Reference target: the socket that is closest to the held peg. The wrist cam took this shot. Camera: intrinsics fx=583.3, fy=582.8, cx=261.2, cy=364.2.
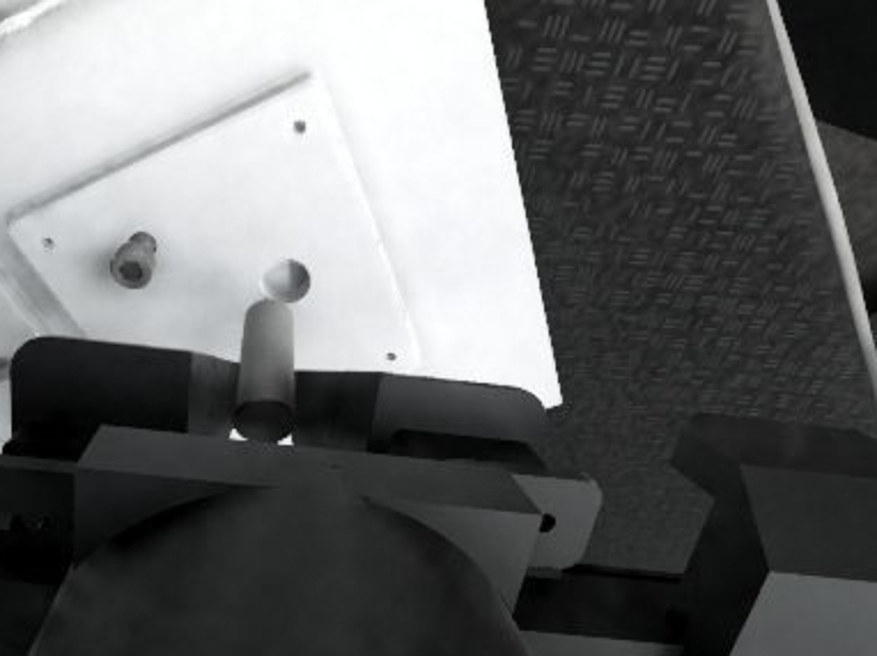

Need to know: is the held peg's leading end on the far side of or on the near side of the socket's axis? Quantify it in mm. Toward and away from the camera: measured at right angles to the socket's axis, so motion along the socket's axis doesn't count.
far side, 3.5 mm
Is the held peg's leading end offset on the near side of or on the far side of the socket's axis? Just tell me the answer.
far side
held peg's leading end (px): (269, 319)
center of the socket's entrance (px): (285, 282)
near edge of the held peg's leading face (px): (269, 298)
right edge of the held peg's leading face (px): (294, 319)
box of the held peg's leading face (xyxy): [244, 298, 294, 340]
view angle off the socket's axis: 28.8°
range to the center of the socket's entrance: 20.3 cm
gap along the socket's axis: 18.5 mm
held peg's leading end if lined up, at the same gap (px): (285, 310)
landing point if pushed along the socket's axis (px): (269, 291)
